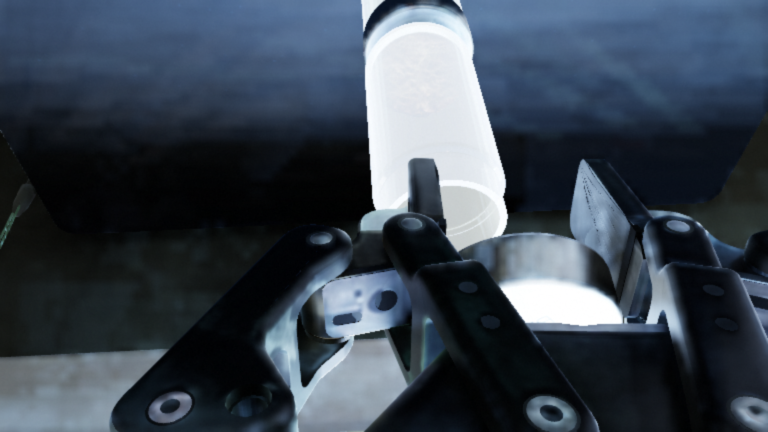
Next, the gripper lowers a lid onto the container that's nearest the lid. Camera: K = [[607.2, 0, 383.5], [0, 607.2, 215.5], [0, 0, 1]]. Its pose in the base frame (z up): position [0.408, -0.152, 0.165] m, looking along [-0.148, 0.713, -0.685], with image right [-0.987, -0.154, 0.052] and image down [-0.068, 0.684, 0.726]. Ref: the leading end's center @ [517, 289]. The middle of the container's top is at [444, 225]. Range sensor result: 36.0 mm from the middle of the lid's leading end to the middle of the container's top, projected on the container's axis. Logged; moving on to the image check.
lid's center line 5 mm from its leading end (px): [520, 306]
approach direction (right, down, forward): [-0.05, -0.73, 0.69]
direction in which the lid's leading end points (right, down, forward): [0.02, -0.74, 0.67]
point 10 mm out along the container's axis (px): [448, 250]
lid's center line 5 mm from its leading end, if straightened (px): [521, 306]
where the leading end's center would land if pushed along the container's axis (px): [492, 187]
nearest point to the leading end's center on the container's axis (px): [460, 326]

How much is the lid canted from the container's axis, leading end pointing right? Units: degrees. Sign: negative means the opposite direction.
4

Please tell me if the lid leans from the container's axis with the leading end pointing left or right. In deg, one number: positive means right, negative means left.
4

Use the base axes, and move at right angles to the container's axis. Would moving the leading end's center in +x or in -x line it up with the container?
+x

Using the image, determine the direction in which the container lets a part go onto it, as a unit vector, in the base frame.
[0.00, 0.00, -1.00]

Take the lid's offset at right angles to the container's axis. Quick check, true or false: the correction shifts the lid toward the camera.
False

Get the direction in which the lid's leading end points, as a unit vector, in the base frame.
[-0.07, -0.04, -1.00]

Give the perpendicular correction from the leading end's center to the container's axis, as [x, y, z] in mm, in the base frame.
[10.1, 17.2, 0.0]
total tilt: 4 deg
